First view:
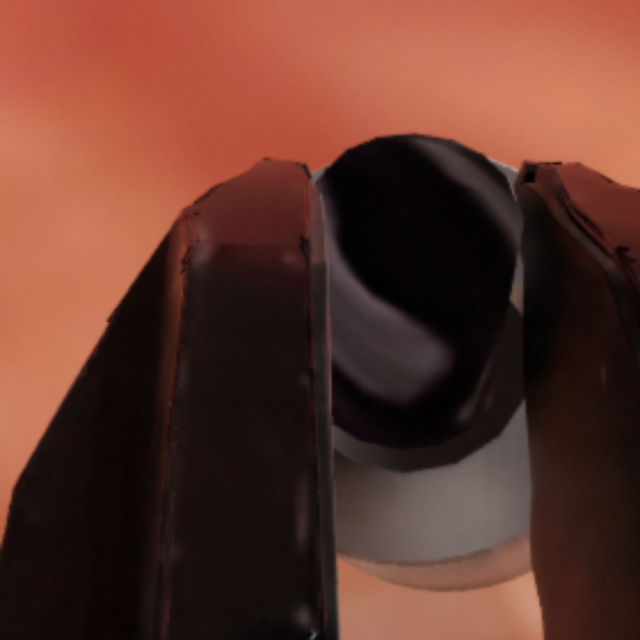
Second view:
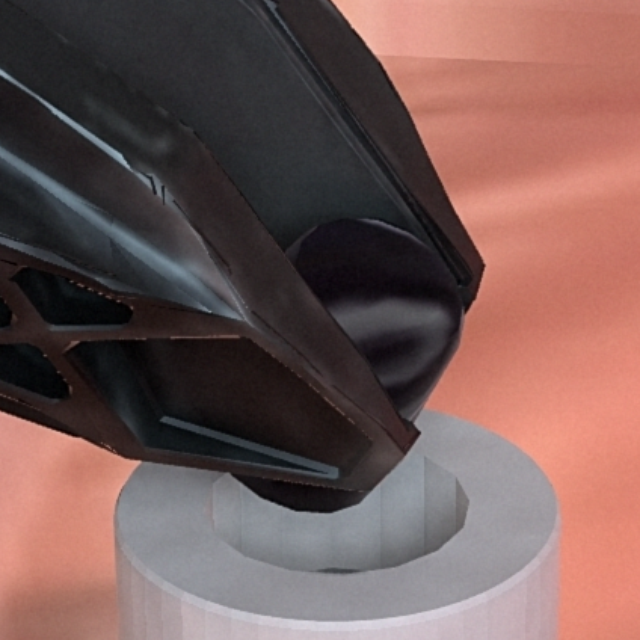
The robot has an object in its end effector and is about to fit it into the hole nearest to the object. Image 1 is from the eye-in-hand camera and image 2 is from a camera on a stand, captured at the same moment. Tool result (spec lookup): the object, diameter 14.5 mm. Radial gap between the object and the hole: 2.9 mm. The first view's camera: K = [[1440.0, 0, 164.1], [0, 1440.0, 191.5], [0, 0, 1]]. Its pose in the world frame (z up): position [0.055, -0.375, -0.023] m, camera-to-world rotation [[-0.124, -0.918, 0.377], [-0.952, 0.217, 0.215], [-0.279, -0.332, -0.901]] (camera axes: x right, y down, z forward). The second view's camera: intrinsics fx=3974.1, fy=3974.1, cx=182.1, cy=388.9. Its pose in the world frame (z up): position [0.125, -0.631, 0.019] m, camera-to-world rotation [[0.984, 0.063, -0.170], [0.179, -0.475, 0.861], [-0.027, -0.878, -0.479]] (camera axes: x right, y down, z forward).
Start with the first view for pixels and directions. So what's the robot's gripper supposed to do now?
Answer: Swing the object's top 12° to the left and 25° toward the bottom of the picture, pivoting on its bottom. Shift the object 3.4 mm toward the top of the picture. Then guide it straight in.
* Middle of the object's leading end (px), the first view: [398, 370]
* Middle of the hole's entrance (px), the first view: [405, 344]
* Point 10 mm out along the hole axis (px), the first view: [388, 312]
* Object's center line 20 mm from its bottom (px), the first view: [417, 183]
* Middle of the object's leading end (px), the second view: [294, 438]
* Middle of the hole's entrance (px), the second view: [336, 505]
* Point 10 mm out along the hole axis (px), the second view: [335, 393]
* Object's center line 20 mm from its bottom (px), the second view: [387, 272]
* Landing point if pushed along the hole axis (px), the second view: [295, 499]
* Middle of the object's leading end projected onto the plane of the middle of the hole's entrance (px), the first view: [407, 385]
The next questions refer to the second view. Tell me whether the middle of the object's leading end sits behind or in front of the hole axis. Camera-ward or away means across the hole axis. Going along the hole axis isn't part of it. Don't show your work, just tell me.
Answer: Behind
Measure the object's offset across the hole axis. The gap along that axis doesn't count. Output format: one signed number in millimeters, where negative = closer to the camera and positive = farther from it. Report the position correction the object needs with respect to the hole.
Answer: -1.0
